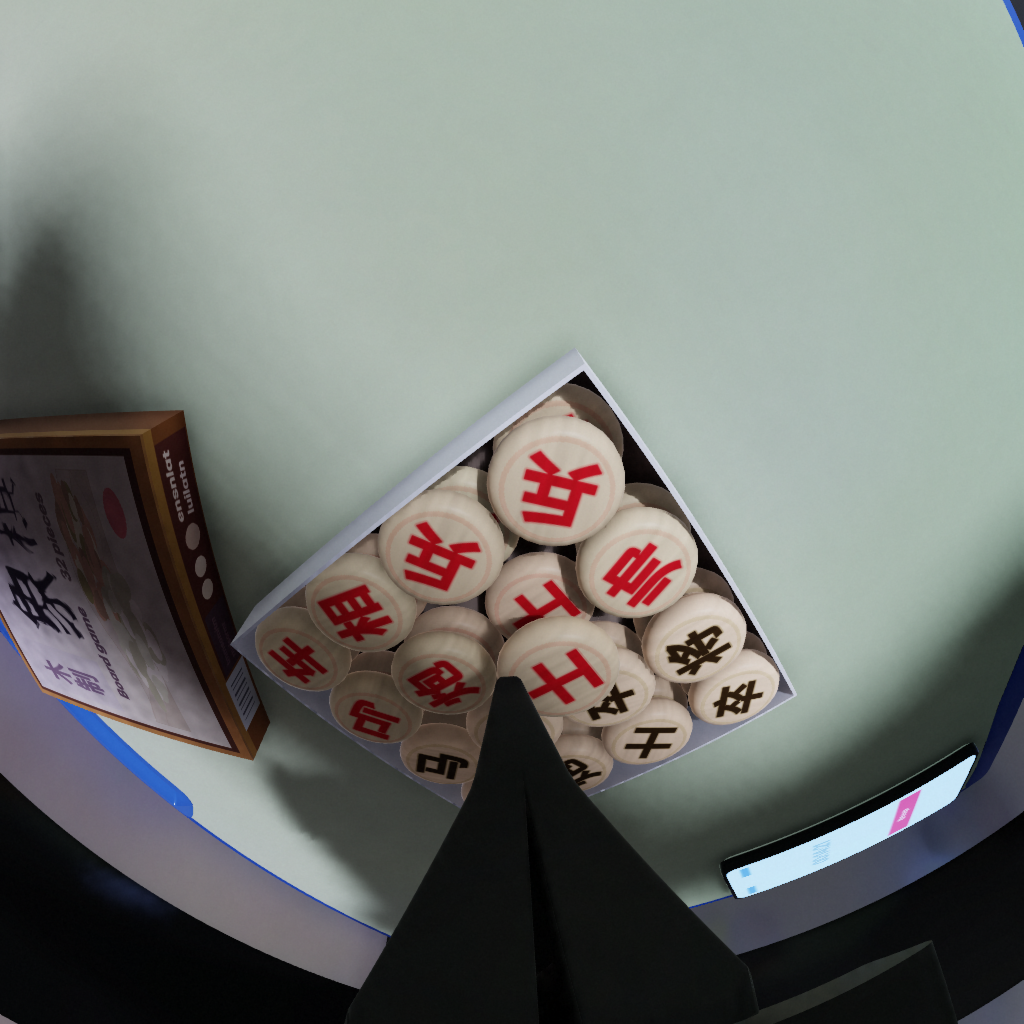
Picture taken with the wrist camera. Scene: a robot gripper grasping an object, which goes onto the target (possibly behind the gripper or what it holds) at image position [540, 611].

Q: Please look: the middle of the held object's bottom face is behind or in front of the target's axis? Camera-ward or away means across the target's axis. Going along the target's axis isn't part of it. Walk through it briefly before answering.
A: Leading end at (557, 656), target at (540, 611)
Gap along the axis ≈ 11.0 mm
Pushed straight on, it lands at (554, 625)
Its miss has a component of 14.3 px away from the viewer
Scale that way ≈ 3.19 px/mm
Offset = 14.3 / 3.19 = 4.5 mm
Final answer: behind
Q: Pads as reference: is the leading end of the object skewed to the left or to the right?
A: right
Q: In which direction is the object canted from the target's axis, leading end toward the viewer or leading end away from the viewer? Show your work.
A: If it were straight, the object would be seen about 44° from end-on
It's seen about 41° from end-on
Its tail end leans 44 - 41 = 3° toward the viewer, so its leading end points away from the viewer
Final answer: away
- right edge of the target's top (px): (593, 608)
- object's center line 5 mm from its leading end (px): (558, 671)
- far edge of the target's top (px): (543, 649)
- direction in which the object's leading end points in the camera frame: [0.00, -0.42, 0.91]
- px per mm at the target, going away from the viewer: 3.3
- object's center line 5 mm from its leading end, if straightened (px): (558, 672)
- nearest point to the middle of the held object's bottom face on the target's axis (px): (542, 643)
